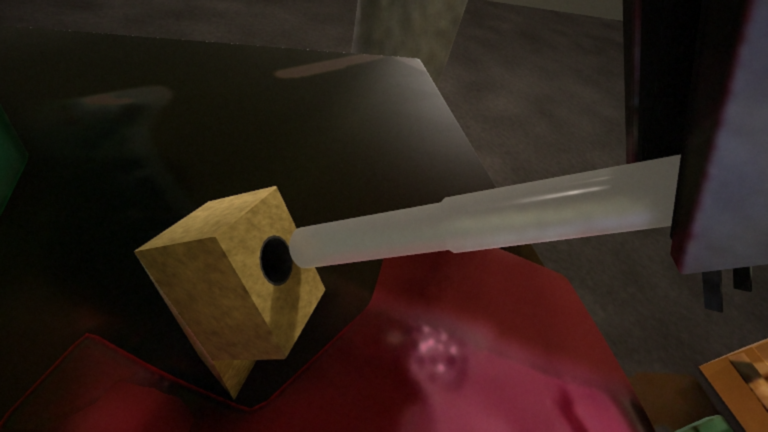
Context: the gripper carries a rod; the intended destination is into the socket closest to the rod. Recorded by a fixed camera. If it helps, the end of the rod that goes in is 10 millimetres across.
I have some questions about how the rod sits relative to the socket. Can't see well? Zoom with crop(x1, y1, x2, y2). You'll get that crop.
crop(250, 150, 450, 350)
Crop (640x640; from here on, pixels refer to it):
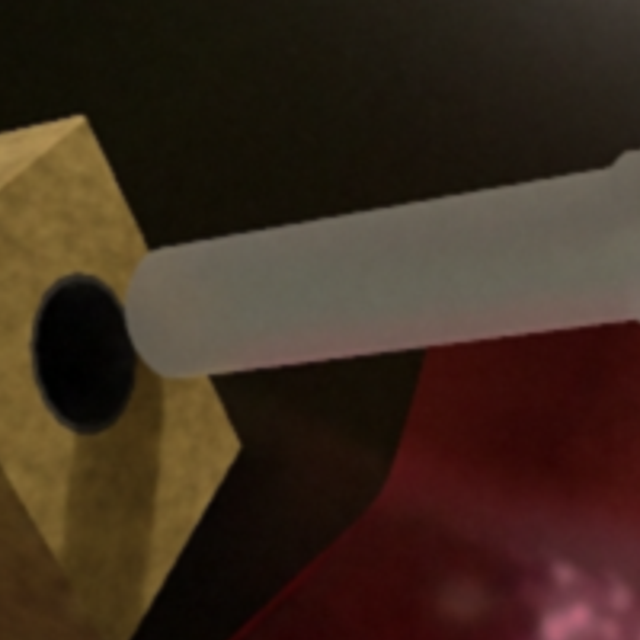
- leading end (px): (158, 315)
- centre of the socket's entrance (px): (86, 352)
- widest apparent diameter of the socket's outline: 148 px
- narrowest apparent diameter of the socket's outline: 94 px
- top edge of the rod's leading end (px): (149, 250)
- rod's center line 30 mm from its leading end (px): (533, 256)
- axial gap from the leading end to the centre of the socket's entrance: 0.23 cm
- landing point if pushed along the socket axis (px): (132, 318)
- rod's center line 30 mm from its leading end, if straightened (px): (534, 257)

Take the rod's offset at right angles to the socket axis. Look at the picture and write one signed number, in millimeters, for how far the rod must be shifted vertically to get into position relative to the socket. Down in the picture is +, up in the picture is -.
+2.0 mm

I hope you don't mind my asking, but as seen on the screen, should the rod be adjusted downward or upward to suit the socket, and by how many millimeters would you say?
Downward, 2.0 mm

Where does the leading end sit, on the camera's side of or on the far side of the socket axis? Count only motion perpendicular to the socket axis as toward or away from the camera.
far side

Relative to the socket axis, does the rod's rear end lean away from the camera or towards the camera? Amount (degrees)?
0 deg
